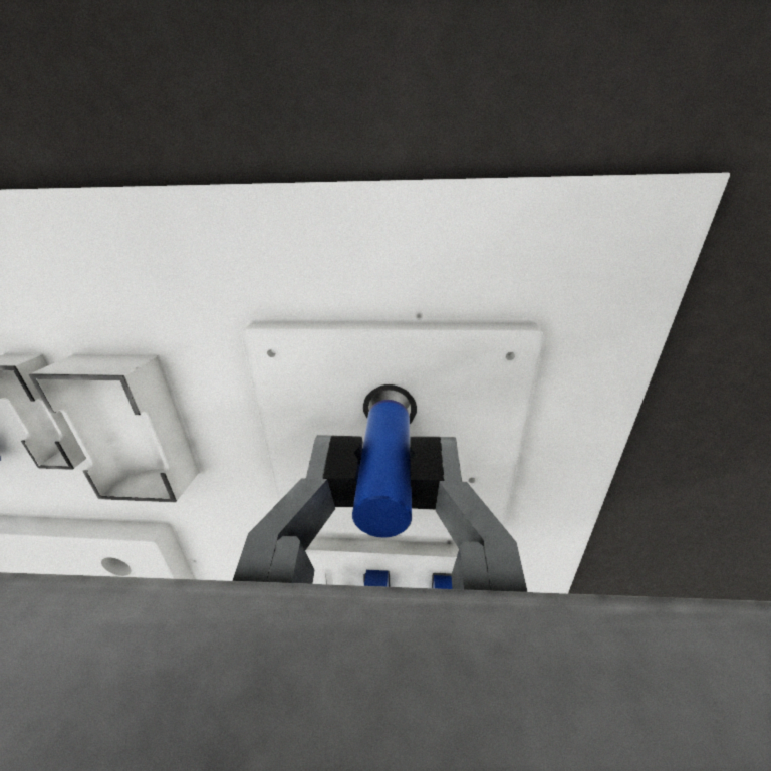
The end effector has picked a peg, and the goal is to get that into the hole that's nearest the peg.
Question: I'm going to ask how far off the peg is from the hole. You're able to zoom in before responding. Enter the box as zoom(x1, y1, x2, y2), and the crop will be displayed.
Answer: zoom(280, 360, 480, 560)
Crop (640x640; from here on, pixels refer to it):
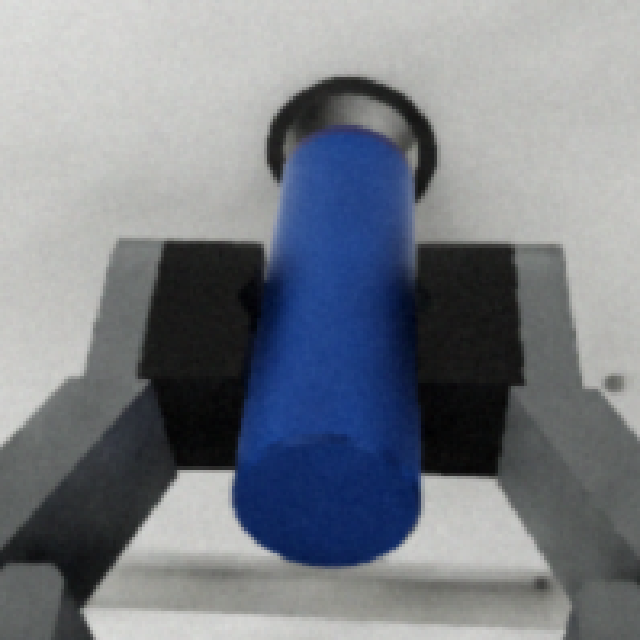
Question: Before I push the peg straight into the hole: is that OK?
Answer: Yes. It's lined up and straight, so push it straight in.
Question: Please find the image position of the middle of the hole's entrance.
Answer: x=350, y=153
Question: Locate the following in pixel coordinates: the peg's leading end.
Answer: x=348, y=179
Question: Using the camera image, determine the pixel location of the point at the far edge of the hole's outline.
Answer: x=344, y=208
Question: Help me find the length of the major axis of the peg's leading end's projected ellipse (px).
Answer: 131
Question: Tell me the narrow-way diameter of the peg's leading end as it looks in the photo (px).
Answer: 109
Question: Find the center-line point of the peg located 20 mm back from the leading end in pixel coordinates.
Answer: x=340, y=283
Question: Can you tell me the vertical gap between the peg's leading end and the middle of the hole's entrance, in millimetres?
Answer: 6.0
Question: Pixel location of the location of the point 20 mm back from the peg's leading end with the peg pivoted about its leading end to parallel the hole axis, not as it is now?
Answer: x=336, y=281
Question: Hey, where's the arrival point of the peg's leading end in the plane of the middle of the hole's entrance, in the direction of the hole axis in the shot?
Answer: x=351, y=153
